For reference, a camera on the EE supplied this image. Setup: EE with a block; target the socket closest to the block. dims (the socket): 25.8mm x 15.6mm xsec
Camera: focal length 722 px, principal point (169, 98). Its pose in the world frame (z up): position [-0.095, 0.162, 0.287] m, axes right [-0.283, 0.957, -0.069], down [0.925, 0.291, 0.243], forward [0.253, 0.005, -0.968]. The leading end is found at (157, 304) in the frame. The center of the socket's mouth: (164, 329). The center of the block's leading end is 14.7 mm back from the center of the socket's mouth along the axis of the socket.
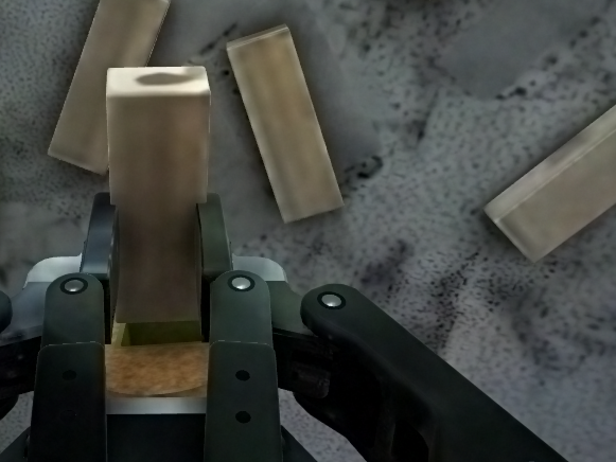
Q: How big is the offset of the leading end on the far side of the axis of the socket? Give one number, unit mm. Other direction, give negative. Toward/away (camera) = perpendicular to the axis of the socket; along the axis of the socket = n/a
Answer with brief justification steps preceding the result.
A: Leading end at (157, 304), socket at (164, 329)
Gap along the axis ≈ 14.7 mm
Pushed straight in, it lands at (163, 348)
Its miss has a component of 18.1 px towards the camera
Scale that way ≈ 1.8 px/mm
Offset = 18.1 / 1.8 = 10.1 mm
Answer: -10.1

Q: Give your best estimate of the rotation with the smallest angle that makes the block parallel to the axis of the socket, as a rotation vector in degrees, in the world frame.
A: [6, -14, 8]

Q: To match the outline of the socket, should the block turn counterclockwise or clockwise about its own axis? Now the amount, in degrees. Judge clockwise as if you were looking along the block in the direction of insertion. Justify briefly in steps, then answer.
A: Across its leading end, its midline runs from (115, 305) to (199, 302)
Matched to the socket, that would run from (115, 302) to (200, 306)
So it's rolled about 6° counterclockwise
Answer: 6 degrees clockwise

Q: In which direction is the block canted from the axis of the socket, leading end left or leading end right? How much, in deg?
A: 6 degrees left

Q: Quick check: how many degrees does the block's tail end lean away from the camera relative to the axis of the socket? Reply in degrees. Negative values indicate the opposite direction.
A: -16

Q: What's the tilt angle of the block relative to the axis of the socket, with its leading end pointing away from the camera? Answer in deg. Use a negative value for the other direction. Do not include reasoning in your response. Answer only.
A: 16

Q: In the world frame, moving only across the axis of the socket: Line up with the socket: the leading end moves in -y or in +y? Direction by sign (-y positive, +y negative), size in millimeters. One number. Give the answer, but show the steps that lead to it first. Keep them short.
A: Move right ≈ 0.8 mm, along [-0.39, 0.91, -0.15]
Move away from the camera ≈ 10.1 mm, along [0.06, -0.14, -0.99]
y: 0.8 × 0.91 + 10.1 × -0.14 = -0.7 mm
Answer: 0.7

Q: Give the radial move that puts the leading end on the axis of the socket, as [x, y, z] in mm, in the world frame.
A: [0.3, -0.7, -10.1]

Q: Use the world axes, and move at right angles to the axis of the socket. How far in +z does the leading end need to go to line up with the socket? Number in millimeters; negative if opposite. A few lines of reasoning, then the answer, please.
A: Move right ≈ 0.8 mm, along [-0.39, 0.91, -0.15]
Move away from the camera ≈ 10.1 mm, along [0.06, -0.14, -0.99]
z: 0.8 × -0.15 + 10.1 × -0.99 = -10.1 mm
Answer: -10.1

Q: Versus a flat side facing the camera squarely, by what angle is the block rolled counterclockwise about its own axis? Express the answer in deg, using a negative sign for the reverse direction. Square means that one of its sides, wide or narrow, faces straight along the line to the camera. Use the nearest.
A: 2

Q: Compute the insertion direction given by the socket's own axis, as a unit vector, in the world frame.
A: [0.92, 0.40, 0.00]
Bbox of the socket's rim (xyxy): [120, 313, 205, 346]
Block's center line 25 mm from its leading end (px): (157, 238)
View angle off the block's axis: 45 degrees
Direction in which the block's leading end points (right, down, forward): [-0.01, 0.87, 0.49]
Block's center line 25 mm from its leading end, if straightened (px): (147, 226)
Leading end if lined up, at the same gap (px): (158, 287)
